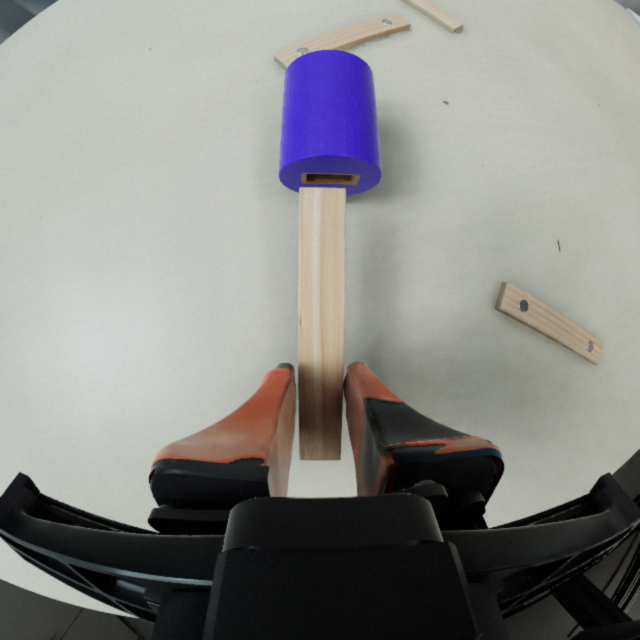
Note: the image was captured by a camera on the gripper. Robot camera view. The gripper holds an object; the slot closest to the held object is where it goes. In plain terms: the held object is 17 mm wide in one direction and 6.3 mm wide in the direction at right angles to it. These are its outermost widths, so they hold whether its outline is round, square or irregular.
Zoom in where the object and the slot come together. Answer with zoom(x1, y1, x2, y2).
zoom(180, 70, 440, 330)
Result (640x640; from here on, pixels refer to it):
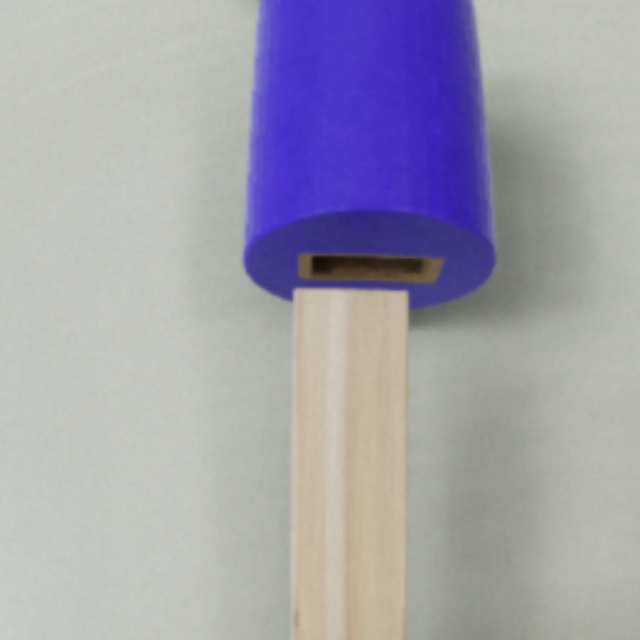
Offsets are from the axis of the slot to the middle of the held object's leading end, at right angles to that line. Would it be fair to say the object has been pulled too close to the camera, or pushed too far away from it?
pulled
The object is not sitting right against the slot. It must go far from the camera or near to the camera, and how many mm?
Far from the camera, by 10 mm.
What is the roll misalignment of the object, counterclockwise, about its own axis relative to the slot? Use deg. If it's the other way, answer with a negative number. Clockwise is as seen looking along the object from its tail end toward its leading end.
3
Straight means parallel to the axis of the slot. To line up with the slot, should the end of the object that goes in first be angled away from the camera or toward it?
away
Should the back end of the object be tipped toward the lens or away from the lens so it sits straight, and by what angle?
Toward the lens, 6°
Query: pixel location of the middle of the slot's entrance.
(369,267)
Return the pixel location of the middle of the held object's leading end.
(351,293)
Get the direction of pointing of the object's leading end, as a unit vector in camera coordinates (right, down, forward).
[0.01, -0.99, -0.12]
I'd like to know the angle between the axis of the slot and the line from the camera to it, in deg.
65°
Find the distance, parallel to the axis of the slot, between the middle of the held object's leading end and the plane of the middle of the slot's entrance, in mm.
9 mm
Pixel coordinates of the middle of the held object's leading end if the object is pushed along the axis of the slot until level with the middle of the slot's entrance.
(350,241)
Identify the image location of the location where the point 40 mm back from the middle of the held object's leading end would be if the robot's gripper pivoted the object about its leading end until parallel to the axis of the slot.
(350,554)
